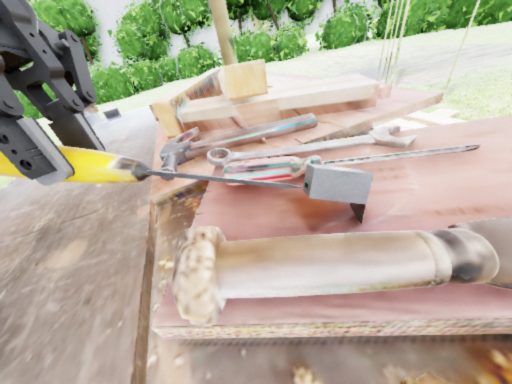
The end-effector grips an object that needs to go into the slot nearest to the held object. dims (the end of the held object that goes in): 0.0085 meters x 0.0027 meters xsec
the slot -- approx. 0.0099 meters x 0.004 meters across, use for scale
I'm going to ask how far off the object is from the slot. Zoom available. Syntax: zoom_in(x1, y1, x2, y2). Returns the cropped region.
zoom_in(240, 140, 340, 240)
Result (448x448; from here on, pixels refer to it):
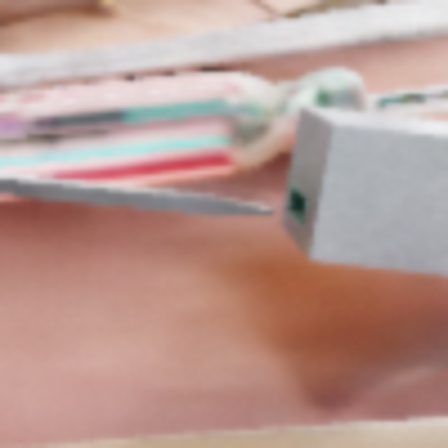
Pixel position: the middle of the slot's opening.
(297, 204)
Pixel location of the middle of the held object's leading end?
(268, 209)
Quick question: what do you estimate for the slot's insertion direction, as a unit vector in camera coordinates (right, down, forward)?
[0.99, 0.11, 0.00]
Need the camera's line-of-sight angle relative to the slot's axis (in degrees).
75
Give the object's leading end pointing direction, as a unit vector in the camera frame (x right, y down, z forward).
[1.00, 0.10, 0.00]
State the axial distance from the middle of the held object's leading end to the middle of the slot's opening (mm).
4.3
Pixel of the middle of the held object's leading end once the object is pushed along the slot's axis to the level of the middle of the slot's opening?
(295, 212)
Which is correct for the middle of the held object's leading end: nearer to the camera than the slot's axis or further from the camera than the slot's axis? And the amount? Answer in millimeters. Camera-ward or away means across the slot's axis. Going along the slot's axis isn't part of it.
Can't tell exactly from this view: probably between 7.0 mm nearer and 5.0 mm further. I'd look again from closer, or from another side.
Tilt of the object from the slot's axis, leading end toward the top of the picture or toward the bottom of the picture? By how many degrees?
1 degree up
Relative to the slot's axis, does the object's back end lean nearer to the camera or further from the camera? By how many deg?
0 degrees
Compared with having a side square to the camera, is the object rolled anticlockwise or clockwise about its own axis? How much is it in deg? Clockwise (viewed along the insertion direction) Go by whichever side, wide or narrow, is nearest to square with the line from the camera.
Can't tell exactly from this view: somewhere between 38 degrees clockwise and 2 degrees anticlockwise. A closer look or another angle would help.
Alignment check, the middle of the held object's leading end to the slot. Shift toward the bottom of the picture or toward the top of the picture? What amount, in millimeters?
1.3 mm up
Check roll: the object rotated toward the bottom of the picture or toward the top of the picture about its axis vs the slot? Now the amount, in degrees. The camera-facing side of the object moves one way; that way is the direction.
Can't tell exactly from this view: probably between 29 degrees up and 11 degrees down. I'd look again from closer, or from another side.
